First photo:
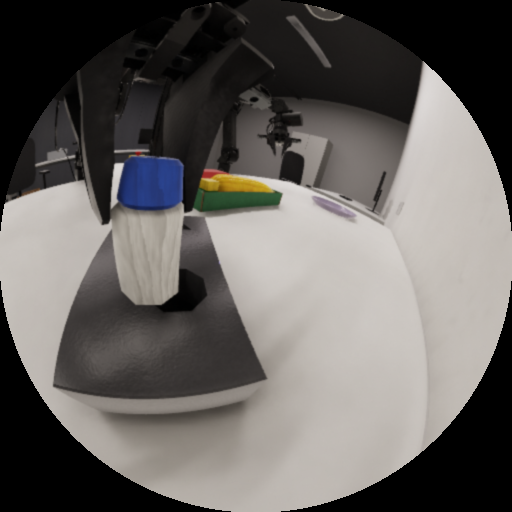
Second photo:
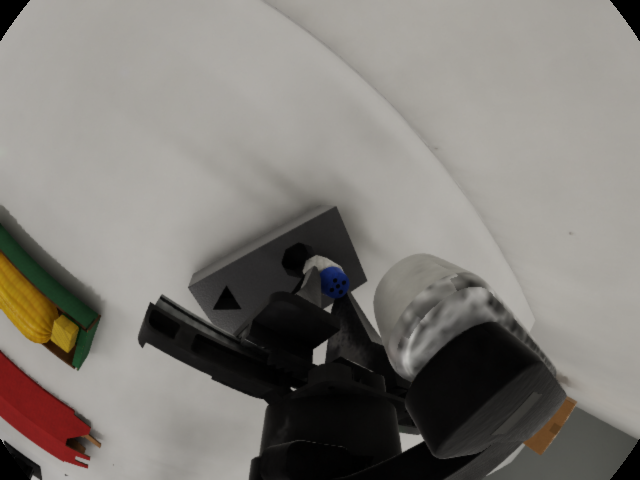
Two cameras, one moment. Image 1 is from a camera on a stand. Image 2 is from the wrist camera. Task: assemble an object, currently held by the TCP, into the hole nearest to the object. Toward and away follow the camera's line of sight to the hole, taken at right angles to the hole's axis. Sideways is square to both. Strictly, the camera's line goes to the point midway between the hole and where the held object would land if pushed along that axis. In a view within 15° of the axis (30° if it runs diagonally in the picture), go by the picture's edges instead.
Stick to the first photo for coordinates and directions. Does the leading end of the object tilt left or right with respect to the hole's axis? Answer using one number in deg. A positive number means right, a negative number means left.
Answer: -3

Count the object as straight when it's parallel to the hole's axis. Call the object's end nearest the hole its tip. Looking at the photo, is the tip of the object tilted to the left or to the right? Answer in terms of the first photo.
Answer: To the left.

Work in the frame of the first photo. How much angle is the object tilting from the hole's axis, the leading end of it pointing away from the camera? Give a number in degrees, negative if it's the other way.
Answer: -1

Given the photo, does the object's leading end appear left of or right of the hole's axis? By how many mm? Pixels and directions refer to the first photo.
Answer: left, 11 mm

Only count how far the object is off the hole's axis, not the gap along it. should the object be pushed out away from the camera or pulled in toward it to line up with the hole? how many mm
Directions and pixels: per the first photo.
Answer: pushed out away from the camera, 7 mm

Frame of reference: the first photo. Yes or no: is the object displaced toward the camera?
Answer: Yes
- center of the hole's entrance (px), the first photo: (175, 287)
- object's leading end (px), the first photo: (150, 286)
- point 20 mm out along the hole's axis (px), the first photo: (175, 250)
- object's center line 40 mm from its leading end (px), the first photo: (151, 177)
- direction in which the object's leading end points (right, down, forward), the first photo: [-0.28, 0.84, 0.46]
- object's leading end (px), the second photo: (316, 269)
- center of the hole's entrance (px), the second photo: (299, 260)
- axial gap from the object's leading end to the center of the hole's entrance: 9 mm
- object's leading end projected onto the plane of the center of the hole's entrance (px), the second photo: (313, 266)
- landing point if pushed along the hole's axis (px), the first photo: (153, 301)

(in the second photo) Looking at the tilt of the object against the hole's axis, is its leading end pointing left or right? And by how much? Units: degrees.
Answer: right, 3 degrees

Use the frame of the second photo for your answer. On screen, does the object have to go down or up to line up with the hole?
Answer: Up
